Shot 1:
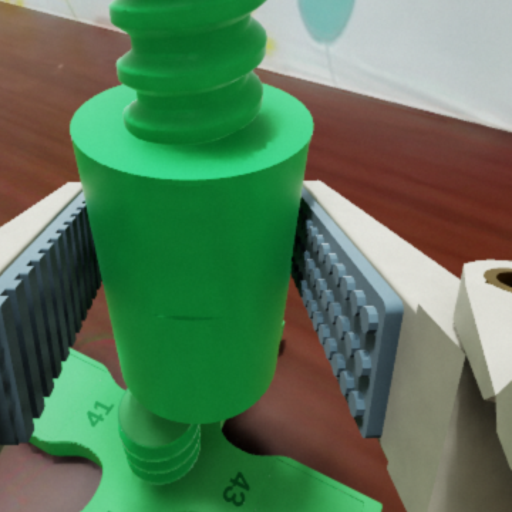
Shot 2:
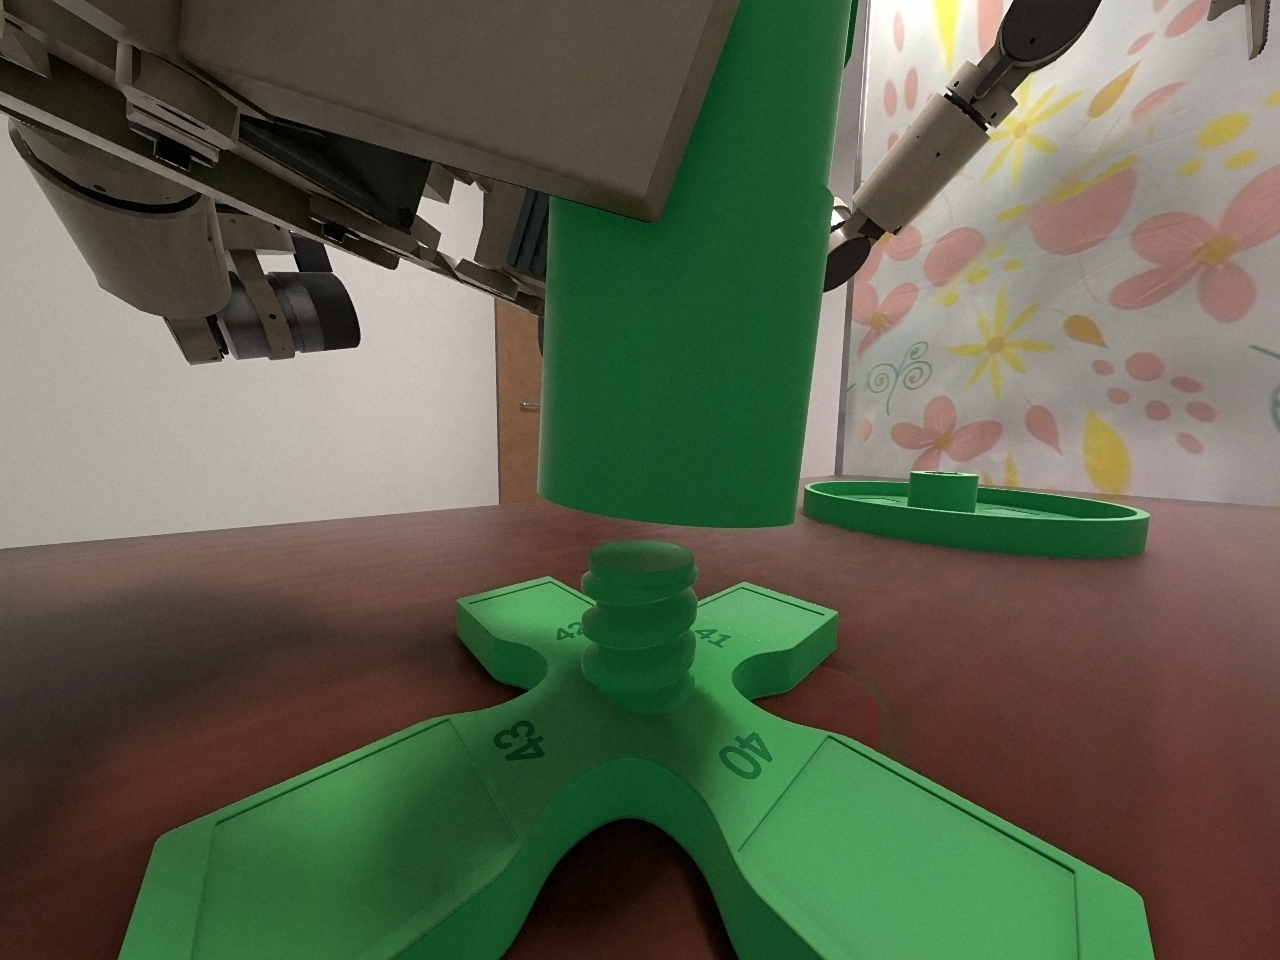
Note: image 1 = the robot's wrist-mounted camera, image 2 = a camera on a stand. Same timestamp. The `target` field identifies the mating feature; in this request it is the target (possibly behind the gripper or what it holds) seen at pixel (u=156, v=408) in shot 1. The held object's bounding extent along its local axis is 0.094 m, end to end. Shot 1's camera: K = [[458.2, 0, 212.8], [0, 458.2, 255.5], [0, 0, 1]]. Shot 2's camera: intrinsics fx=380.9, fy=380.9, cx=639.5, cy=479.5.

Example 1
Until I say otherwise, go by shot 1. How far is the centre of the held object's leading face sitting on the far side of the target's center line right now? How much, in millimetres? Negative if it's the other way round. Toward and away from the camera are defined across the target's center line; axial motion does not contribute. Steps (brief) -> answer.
Shot 1: leading end at (198, 352), target at (156, 408)
Shot 2: leading end at (670, 495), target at (641, 553)
Let g be the gap along the axis, d the offset away from shot 1's camera, and s the offset to the right in shot 1
s ≈ 13.0 mm
In shot 1 it looks 11.9 mm out along the axis: 0.47 g + 0.88 d - 0.09 s = 11.9
In shot 2 it looks 9.4 mm out along the axis: 0.96 g - 0.06 d - 0.28 s = 9.4
Solving: g = 14.0 mm, d = 7.4 mm
=> +7.4
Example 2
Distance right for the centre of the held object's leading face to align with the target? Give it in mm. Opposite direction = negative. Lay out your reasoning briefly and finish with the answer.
Leading end at (198, 352), target at (156, 408)
Gap along the axis ≈ 14.1 mm
Pushed straight on, it lands at (199, 379)
Its miss has a component of 45.5 px right
Scale that way ≈ 3.51 px/mm
Offset = 45.5 / 3.51 = 13.0 mm
=> -13.0
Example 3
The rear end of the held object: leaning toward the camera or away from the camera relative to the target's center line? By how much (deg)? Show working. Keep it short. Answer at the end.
If it were straight, the held object would be seen about 34° from end-on
It's seen about 37° from end-on
Its rear end leans 37 - 34 = 3° away from the camera, so its leading end points toward the camera
=> away, 3°
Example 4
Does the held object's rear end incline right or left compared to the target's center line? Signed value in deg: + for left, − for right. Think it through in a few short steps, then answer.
Leading end at (198, 352)
50 mm back along its center line: (194, 197)
If it were straight, that would be at (195, 206)
The difference has a component of 0.8 px right
At about 5.04 px/mm, that's 0.8 / 5.04 = 0.2 mm
Its rear end leans asin(0.2 / 50) = 0° that way
=> 0
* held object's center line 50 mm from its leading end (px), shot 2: (699, 160)
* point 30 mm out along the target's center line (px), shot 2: (643, 404)
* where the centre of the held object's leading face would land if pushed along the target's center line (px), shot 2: (668, 579)
